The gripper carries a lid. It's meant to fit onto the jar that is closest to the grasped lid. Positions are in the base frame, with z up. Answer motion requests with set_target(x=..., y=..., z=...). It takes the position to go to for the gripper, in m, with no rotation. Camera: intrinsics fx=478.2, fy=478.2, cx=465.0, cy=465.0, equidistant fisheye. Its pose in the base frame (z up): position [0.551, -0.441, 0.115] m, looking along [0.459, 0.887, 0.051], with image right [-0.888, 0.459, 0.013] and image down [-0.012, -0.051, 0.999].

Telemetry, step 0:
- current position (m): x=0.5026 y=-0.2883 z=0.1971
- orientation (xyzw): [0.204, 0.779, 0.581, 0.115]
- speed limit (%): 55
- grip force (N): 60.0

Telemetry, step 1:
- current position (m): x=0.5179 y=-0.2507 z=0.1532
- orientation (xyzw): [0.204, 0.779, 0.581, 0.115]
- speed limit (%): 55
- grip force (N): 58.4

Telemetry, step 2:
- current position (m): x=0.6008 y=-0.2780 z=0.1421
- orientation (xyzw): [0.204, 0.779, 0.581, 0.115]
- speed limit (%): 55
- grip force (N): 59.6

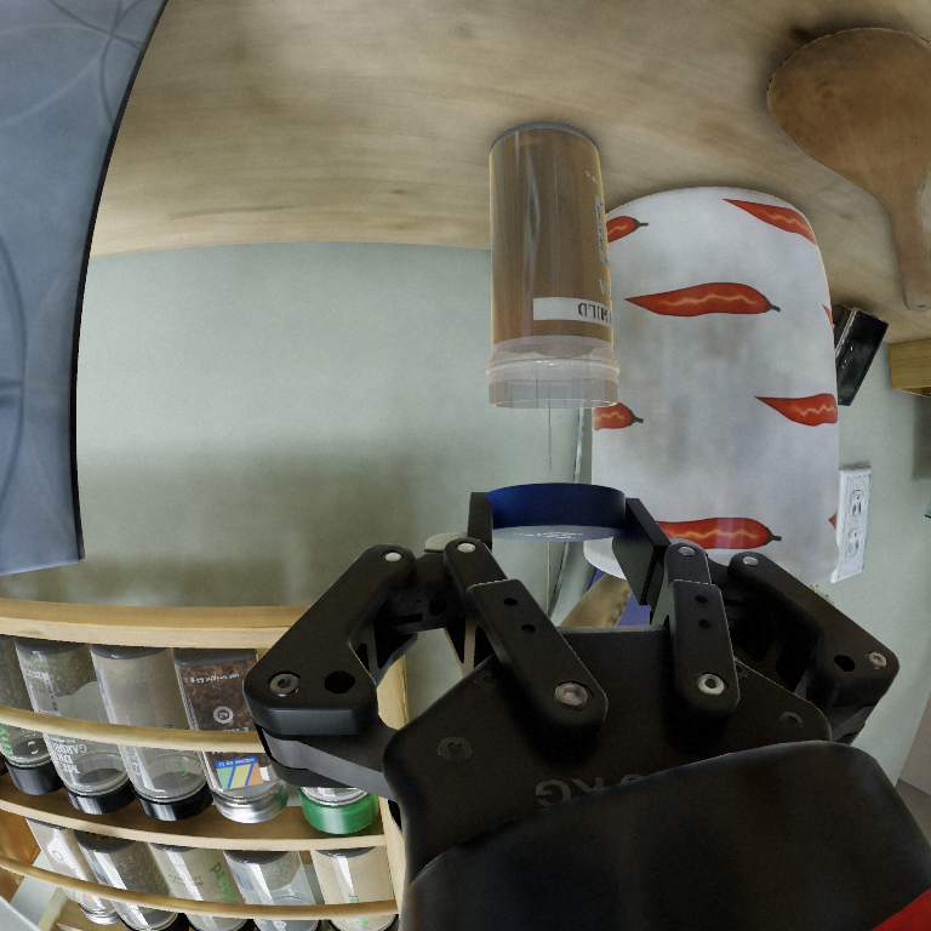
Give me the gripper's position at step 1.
x=0.5179 y=-0.2507 z=0.1532
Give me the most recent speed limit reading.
55%
